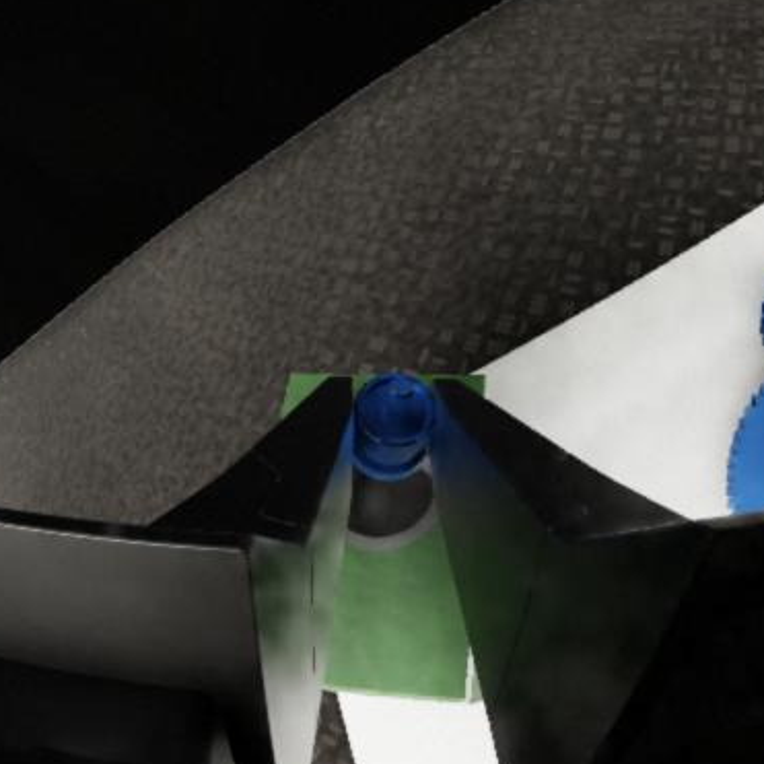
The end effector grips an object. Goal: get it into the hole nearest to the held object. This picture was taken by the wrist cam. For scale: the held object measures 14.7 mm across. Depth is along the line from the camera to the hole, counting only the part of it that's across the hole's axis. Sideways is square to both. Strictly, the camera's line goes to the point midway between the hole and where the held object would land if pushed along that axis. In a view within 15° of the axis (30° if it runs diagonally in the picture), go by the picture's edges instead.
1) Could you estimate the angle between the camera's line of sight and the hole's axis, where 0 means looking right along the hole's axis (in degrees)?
23.4 degrees
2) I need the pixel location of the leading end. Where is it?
[387, 444]
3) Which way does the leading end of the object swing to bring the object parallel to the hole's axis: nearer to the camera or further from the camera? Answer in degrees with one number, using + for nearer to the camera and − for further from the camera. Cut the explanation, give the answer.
7.6
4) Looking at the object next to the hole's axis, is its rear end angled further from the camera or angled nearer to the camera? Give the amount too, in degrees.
nearer, 7.6 degrees
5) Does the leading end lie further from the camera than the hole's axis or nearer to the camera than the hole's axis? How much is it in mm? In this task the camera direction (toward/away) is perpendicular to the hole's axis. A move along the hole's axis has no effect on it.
further, 4.5 mm
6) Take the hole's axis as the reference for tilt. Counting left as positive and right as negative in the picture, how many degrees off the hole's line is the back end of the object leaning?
-13.5°
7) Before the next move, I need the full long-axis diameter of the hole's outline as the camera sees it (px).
110 px
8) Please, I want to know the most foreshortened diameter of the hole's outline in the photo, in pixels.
100 px
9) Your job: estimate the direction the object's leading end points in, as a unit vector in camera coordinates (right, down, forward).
[-0.07, 0.59, 0.81]
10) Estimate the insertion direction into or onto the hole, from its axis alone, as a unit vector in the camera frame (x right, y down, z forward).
[0.19, 0.61, 0.77]
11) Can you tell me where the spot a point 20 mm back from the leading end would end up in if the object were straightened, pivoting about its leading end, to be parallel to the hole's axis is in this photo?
[365, 390]
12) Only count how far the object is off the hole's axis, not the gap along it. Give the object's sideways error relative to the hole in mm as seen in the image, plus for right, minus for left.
+4.2 mm
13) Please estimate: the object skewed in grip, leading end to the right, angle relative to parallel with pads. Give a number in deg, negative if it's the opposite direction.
-1.3
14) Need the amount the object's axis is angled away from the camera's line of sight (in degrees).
23.8 degrees
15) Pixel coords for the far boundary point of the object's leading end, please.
[372, 410]
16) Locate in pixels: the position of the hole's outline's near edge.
[401, 532]
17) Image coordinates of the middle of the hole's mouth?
[380, 484]
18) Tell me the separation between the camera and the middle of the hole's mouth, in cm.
11.8 cm
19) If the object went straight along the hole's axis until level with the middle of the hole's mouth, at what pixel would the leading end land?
[391, 456]
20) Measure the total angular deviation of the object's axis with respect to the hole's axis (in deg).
15.5 degrees
